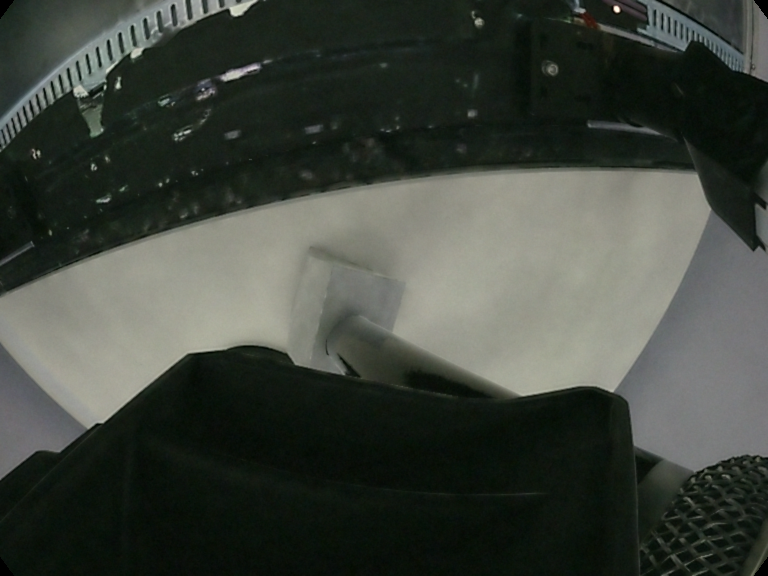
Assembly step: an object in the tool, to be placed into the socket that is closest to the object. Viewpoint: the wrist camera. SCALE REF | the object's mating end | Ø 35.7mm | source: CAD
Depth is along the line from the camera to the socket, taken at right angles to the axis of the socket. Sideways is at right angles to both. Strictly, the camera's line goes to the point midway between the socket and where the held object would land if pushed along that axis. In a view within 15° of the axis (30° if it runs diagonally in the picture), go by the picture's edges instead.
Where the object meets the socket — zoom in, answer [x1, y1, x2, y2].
[280, 260, 470, 450]
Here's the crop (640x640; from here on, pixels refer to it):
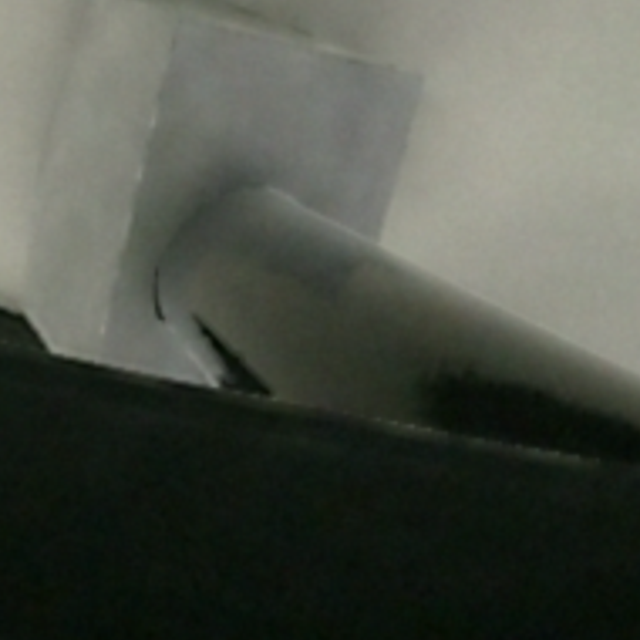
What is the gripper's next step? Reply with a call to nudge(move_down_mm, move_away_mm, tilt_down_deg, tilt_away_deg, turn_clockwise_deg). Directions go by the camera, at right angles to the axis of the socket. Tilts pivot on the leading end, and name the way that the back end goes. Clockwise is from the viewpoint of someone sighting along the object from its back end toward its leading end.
nudge(0.4, 4.1, -1, 15, 0)
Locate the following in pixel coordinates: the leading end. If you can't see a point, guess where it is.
(245, 277)
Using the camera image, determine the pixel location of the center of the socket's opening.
(244, 279)
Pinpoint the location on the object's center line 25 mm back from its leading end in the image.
(283, 309)
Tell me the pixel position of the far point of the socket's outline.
(304, 326)
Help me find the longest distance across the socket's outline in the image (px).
194
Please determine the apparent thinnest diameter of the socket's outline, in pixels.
160
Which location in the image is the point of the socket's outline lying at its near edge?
(177, 226)
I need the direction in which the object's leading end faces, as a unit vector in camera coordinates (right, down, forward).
[-0.35, -0.07, 0.93]
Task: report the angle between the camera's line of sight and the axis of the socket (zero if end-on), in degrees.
35
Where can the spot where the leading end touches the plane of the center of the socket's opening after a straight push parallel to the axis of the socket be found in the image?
(232, 266)
